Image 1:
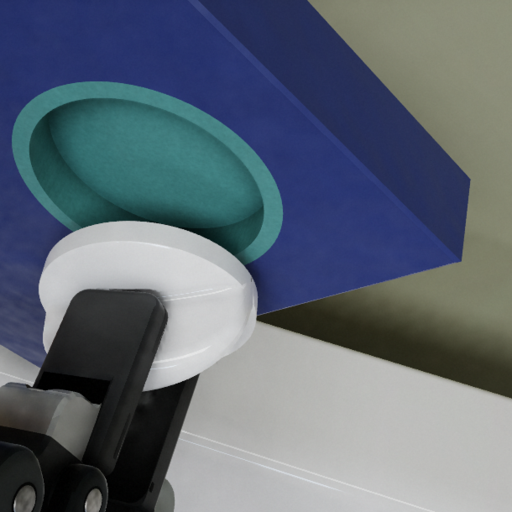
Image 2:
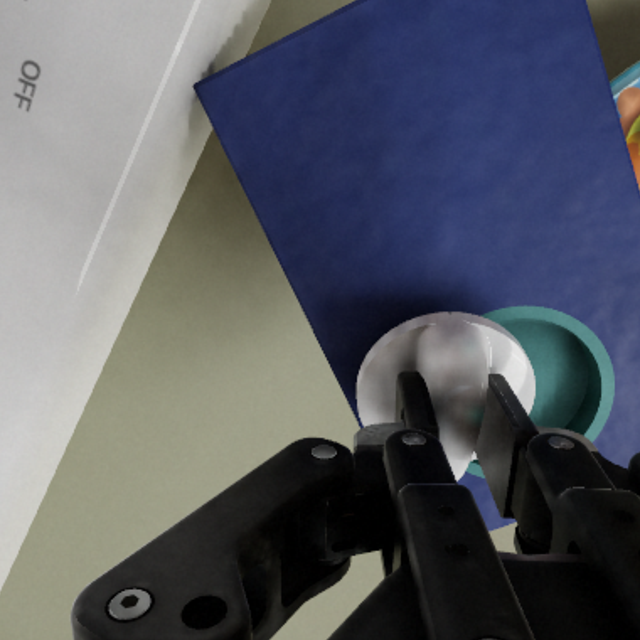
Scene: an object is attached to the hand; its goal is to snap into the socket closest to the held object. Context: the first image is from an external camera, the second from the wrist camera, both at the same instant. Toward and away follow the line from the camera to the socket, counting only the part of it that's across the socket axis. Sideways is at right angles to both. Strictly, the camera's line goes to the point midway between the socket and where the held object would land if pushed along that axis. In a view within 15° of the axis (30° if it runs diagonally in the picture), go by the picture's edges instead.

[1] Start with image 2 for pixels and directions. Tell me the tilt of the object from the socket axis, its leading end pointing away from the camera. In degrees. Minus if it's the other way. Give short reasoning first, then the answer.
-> Leading end at x=442, y=387
20 mm back along its center line: x=454, y=431
If it were straight, that would be at x=454, y=419
The difference has a component of 11.2 px away from the camera
At about 3.4 px/mm, that's 11.2 / 3.4 = 3.3 mm
Its back end leans asin(3.3 / 20) = 9° that way, so its leading end points towards the camera
=> -9
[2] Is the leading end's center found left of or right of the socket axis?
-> left
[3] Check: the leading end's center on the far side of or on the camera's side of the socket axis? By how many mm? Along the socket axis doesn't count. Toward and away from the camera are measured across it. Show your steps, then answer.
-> Image 2: leading end at x=442, y=387, socket at x=516, y=397
Image 1: leading end at x=150, y=292, socket at x=144, y=191
Let g be the gap along the axis, d the offset away from image 2's camera, and s the offset to the right in image 2
s ≈ -18.1 mm
In image 2 it looks -12.7 mm out along the axis: 0.5 g + 0.86 d + 0.08 s = -12.7
In image 1 it looks 21.1 mm out along the axis: 0.82 g - 0.54 d - 0.21 s = 21.1
Solving: g = 9.0 mm, d = -18.3 mm
=> 18.3 mm to the camera's side
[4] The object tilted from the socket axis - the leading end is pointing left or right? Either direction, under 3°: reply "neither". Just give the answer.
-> right
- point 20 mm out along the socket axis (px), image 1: x=112, y=267
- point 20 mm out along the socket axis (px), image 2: x=535, y=429
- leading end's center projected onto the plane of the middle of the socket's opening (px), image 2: x=437, y=375
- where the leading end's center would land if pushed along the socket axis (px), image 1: x=162, y=260
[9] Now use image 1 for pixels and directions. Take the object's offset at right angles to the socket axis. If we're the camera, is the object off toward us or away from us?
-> away from us
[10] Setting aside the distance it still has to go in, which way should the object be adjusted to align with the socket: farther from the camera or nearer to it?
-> Nearer
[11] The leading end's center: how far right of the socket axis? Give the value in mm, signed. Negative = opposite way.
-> +9.5
